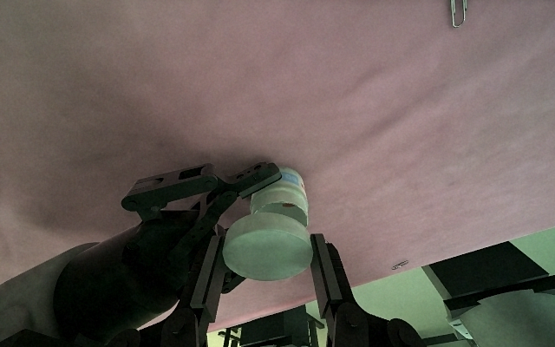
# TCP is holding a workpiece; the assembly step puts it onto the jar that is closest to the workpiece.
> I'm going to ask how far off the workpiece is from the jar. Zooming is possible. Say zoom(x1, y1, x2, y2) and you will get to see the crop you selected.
zoom(200, 150, 350, 300)
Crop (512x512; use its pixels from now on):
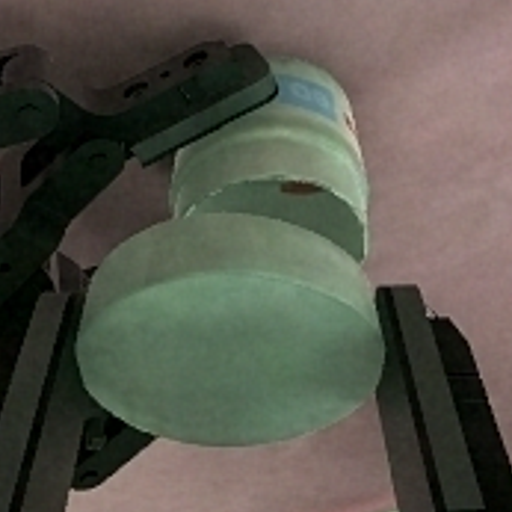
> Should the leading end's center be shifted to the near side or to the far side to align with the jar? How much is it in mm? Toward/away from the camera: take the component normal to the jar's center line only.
Far side, 8 mm
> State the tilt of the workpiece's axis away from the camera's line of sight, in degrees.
54°
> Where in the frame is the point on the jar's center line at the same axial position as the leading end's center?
x=271, y=332
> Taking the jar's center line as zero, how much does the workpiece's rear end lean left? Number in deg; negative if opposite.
0
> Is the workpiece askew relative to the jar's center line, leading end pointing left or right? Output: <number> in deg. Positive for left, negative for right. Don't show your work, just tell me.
0
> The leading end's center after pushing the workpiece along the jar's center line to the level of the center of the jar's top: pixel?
x=234, y=224
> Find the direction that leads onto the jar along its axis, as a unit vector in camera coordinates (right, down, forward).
[-0.01, -0.55, 0.83]
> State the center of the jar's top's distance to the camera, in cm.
14.7 cm
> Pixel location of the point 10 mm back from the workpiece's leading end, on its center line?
x=229, y=355
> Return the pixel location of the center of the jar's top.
x=269, y=248
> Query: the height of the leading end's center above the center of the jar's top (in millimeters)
22 mm
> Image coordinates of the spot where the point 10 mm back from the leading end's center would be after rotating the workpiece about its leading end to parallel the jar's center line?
x=229, y=355
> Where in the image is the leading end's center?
x=231, y=307
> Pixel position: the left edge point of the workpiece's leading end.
x=89, y=309
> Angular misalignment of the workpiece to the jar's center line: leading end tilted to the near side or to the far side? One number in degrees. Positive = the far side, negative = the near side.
0
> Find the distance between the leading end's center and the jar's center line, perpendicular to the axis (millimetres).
11 mm
